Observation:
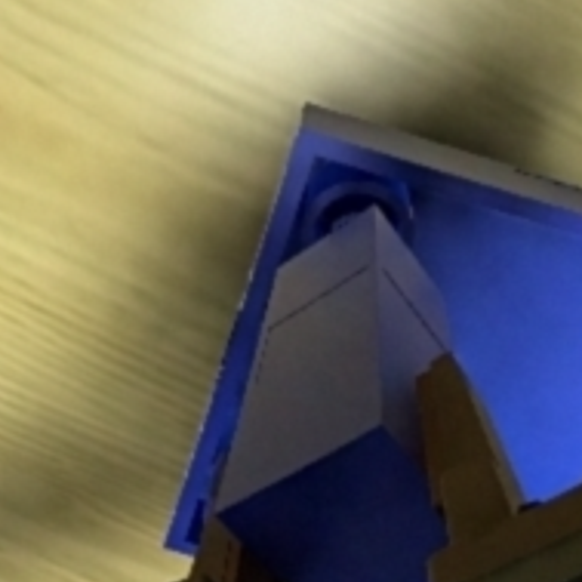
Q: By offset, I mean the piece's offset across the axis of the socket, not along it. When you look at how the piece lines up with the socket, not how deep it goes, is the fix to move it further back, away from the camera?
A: No
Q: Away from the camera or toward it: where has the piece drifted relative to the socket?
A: Away from it
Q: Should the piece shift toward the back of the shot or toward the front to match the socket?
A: Toward the front
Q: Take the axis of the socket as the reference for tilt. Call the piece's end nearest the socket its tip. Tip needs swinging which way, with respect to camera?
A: Toward the camera.
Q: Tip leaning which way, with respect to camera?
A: Away from the camera.
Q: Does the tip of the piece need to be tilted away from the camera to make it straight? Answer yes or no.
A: no
